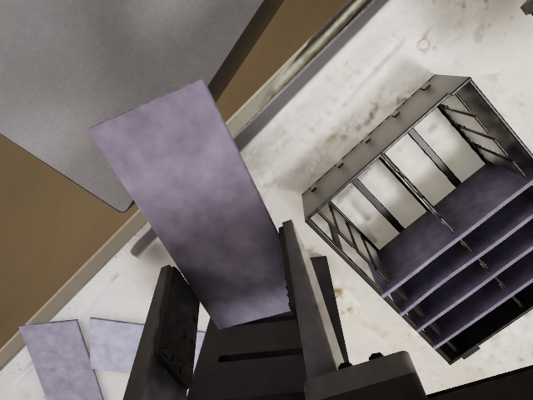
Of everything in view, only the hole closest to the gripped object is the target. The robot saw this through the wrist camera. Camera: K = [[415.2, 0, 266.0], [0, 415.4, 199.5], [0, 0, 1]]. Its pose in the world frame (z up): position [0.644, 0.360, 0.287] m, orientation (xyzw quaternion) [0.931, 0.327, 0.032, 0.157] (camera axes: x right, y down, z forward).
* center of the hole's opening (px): [268, 354]
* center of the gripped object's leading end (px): [264, 316]
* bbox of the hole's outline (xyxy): [217, 346, 319, 362]
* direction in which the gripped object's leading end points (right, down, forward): [0.39, 0.81, 0.43]
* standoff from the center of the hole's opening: 23.1 mm
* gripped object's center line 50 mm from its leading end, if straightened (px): [246, 215]
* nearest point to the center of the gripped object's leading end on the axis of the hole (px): [260, 313]
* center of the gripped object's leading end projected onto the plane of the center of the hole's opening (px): [271, 358]
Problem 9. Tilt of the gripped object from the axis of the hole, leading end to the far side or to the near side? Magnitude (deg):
far side, 8°
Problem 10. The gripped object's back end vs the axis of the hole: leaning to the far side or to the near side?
near side
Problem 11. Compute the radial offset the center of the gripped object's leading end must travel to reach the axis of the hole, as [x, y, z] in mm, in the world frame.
[-1.3, -1.4, -3.1]
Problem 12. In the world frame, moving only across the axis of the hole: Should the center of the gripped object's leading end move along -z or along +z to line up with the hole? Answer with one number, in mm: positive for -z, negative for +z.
3.1
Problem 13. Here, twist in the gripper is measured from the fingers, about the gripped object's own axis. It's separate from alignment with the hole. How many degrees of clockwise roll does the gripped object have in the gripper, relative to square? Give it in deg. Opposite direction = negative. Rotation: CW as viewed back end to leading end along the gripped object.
6
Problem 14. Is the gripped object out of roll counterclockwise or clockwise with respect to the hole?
clockwise
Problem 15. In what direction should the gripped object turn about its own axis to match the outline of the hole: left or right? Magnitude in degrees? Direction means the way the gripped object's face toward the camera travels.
right, 5°
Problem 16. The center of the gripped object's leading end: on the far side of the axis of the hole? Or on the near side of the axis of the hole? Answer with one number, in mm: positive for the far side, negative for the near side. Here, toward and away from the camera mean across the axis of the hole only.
-3.3
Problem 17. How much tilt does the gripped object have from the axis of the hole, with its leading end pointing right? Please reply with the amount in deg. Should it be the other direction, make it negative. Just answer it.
16
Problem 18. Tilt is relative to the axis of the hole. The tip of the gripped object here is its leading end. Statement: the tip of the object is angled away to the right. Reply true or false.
true
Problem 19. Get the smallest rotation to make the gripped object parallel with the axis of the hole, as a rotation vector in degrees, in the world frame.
[-7, -7, -14]
